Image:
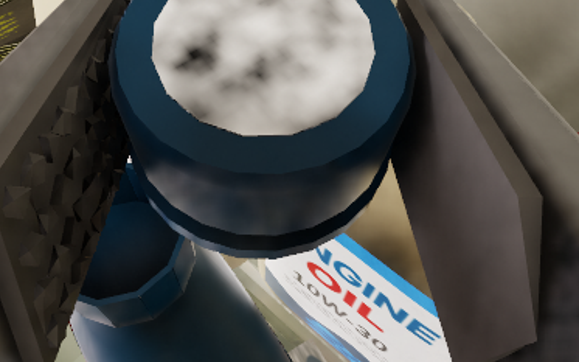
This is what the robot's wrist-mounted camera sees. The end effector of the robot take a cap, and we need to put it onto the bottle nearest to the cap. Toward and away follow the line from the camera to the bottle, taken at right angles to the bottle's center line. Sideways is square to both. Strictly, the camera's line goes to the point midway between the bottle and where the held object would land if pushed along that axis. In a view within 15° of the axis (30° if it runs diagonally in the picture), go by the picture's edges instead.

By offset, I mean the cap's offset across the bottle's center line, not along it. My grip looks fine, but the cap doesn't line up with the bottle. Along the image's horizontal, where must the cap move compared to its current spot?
To the left of it.
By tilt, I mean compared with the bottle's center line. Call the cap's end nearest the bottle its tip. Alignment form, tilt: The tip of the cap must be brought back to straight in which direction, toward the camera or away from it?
The tip must be brought back 3° toward the camera.
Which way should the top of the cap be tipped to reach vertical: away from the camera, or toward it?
away
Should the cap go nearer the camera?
No
